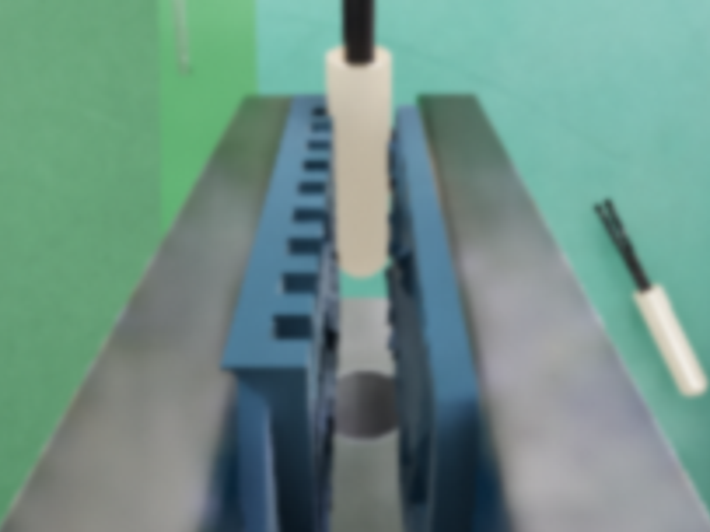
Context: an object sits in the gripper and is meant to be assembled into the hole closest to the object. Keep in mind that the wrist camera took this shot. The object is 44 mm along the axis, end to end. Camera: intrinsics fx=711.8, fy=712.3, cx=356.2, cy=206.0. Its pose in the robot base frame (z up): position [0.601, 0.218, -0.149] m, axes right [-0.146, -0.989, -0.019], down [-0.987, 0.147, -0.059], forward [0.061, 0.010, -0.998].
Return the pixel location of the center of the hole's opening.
[364, 403]
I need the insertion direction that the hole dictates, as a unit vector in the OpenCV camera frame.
[0.03, 0.85, 0.52]
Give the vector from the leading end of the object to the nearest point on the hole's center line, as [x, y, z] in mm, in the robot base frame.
[1.6, 0.0, -2.4]
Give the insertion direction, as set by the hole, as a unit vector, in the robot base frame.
[-0.82, 0.10, -0.57]
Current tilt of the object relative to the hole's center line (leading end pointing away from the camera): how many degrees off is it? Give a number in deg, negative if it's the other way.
+1.0
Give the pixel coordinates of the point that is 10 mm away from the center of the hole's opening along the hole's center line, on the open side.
[362, 343]
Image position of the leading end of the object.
[360, 266]
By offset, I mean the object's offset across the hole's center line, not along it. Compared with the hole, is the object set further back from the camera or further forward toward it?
Further forward
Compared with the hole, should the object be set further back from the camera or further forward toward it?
Further back
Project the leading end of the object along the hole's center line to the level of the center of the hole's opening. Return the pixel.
[366, 421]
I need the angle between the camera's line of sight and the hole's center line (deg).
43.3°
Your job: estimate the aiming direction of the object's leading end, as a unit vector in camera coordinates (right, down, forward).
[0.01, 0.85, 0.53]
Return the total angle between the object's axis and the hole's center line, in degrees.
1.6°
